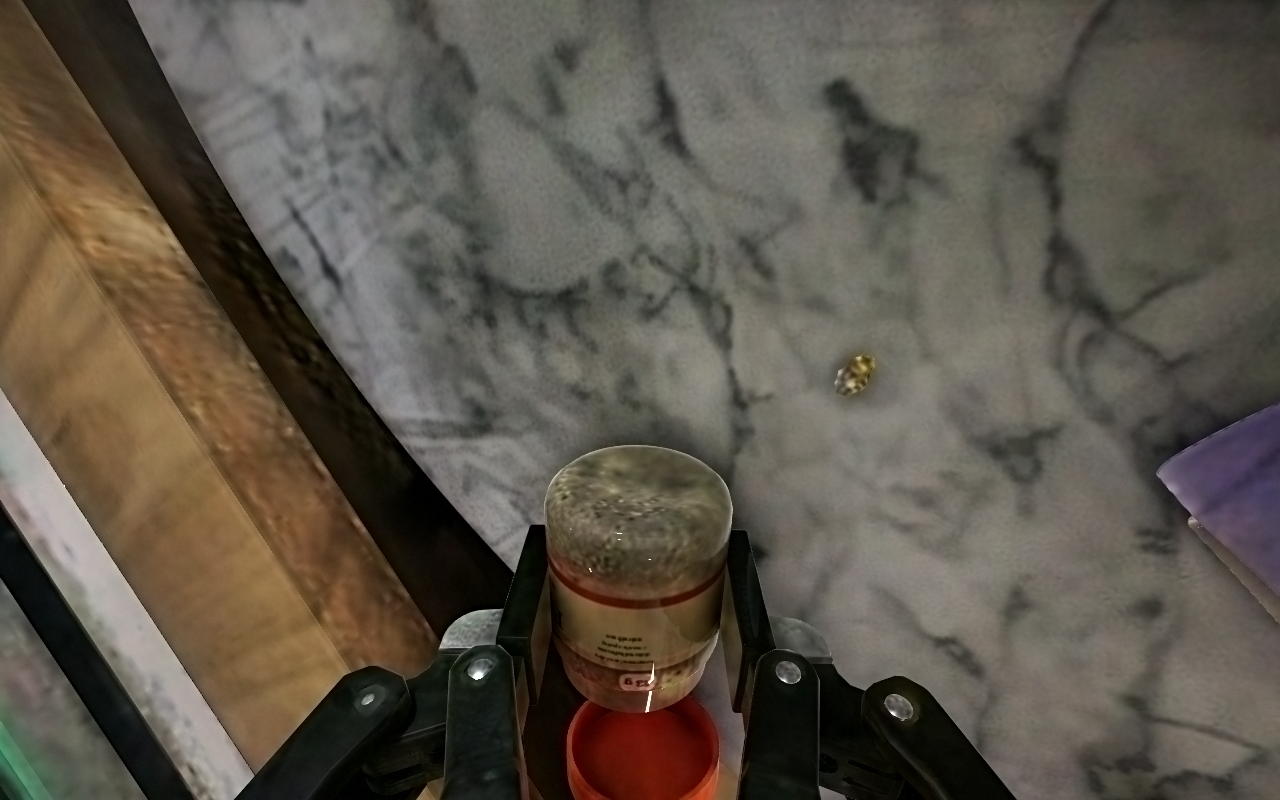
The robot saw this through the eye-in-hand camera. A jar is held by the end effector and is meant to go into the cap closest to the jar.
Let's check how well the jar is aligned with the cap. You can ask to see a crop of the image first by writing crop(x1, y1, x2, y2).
crop(420, 350, 870, 800)
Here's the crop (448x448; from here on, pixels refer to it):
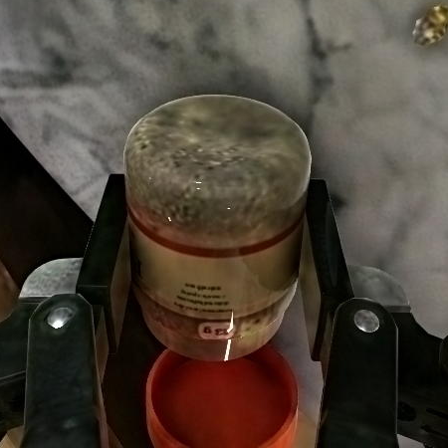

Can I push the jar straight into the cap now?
No. Swing the jar's rear end 7° away from the camera, pivoting on its leading end. Shift the jar 2.7 mm right and 3.1 mm toward the camera. Then slide it straight in.

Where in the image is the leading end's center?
x=213, y=296

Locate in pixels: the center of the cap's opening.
x=222, y=385

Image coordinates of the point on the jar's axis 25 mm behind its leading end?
x=215, y=224

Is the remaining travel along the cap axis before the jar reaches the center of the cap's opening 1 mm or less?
No

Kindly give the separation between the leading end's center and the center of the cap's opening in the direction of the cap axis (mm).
27.5 mm

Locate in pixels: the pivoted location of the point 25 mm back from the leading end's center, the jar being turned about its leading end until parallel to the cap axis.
x=213, y=216

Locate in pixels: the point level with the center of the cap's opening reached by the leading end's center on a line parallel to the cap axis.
x=212, y=375

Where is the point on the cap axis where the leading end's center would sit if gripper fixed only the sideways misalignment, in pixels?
x=223, y=304
